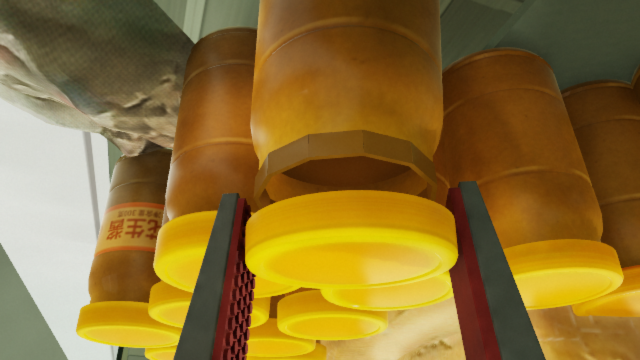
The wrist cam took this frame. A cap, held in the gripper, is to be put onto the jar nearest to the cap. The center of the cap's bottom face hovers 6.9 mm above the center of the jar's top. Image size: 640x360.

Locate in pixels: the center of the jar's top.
(345, 203)
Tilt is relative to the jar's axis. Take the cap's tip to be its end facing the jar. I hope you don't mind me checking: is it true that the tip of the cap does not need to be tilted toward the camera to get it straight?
Yes
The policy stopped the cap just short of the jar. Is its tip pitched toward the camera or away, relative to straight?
Its tip is pitched toward the camera.
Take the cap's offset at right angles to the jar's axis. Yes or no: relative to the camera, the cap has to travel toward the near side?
Yes
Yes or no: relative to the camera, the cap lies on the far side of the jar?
Yes
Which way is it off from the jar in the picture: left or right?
Right
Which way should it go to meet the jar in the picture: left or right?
Left
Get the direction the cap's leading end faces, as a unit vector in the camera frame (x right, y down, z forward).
[-0.01, -0.91, 0.42]
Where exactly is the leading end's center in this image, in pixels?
(349, 231)
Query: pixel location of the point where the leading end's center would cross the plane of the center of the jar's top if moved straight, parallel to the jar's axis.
(348, 209)
